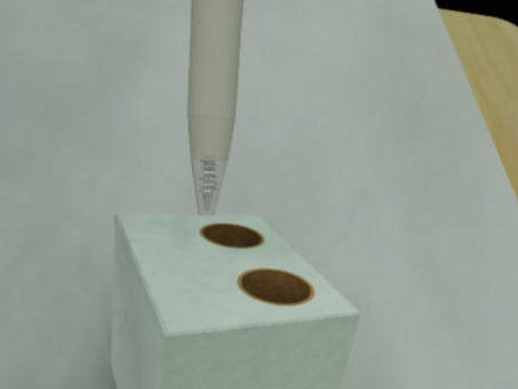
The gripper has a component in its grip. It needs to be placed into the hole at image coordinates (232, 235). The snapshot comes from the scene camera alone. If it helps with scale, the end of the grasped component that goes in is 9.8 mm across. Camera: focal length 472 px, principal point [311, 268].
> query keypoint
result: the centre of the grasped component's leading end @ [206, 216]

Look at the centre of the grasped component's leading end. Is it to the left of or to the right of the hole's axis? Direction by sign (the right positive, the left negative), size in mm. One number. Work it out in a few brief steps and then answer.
Leading end at [206, 216], hole at [232, 235]
Gap along the axis ≈ 6.8 mm
Pushed straight in, it lands at [203, 244]
Its miss has a component of 27.7 px to the left
Scale that way ≈ 4.36 px/mm
Offset = 27.7 / 4.36 = 6.4 mm
So: -6.4
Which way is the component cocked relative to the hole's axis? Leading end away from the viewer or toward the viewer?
Toward
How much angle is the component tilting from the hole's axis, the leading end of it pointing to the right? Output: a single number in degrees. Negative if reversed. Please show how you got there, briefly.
Leading end at [206, 216]
30 mm back along its center line: [213, 69]
If it were straight, that would be at [222, 70]
The difference has a component of 9.5 px to the left
At about 5.2 px/mm, that's 9.5 / 5.2 = 1.8 mm
Its back end leans asin(1.8 / 30) = 3° that way, so its leading end points to the right
So: 3
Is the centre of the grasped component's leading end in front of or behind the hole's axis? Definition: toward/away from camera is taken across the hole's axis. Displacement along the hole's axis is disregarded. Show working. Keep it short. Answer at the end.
Leading end at [206, 216], hole at [232, 235]
Gap along the axis ≈ 6.8 mm
Pushed straight in, it lands at [203, 244]
Its miss has a component of 12.8 px toward the viewer
Scale that way ≈ 1.63 px/mm
Offset = 12.8 / 1.63 = 7.9 mm
So: In front
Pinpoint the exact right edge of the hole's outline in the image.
[261, 239]
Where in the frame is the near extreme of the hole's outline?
[231, 246]
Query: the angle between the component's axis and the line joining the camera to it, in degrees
80°
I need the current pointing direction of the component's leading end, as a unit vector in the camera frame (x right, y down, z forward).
[-0.11, 0.96, 0.27]
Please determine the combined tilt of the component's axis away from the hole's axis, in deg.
10°
